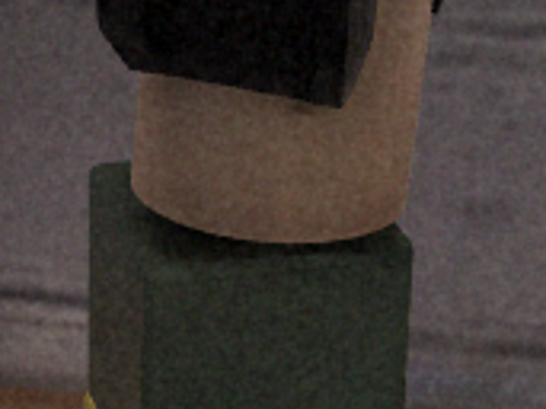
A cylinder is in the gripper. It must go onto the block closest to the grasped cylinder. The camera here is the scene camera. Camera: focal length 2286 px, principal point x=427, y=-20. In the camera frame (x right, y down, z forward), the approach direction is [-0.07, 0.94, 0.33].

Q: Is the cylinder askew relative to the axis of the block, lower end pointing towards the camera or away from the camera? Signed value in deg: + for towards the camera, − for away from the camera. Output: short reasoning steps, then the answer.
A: If it were straight, the cylinder would be seen about 65° from end-on
It's seen about 69° from end-on
Its rear end leans 69 - 65 = 4° away from the camera, so its lower end points towards the camera
Final answer: 4
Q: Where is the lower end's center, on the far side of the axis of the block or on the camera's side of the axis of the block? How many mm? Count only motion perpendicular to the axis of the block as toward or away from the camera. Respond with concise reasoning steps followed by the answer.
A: Lower end at x=269, y=188, block at x=247, y=199
Gap along the axis ≈ 3.6 mm
Pushed straight on, it lands at x=268, y=220
Its miss has a component of 20.9 px towards the camera
Scale that way ≈ 4.16 px/mm
Offset = 20.9 / 4.16 = 5.0 mm
Final answer: 5.0 mm to the camera's side
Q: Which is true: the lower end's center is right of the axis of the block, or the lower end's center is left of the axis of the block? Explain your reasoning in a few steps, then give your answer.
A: Lower end at x=269, y=188, block at x=247, y=199
Gap along the axis ≈ 3.6 mm
Pushed straight on, it lands at x=268, y=220
Its miss has a component of 21.4 px right
Scale that way ≈ 9.72 px/mm
Offset = 21.4 / 9.72 = 2.2 mm
Final answer: right
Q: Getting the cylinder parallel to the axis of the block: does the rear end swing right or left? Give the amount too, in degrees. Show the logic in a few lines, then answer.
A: Lower end at x=269, y=188
10 mm back along its center line: x=278, y=95
If it were straight, that would be at x=274, y=97
The difference has a component of 4.4 px right
At about 9.99 px/mm, that's 4.4 / 9.99 = 0.4 mm
Its rear end leans asin(0.4 / 10) = 2° that way, so its lower end points left
Final answer: 2° left
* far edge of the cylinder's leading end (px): x=271, y=140
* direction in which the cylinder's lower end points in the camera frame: [-0.11, 0.96, 0.27]
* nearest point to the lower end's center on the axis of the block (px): x=249, y=167
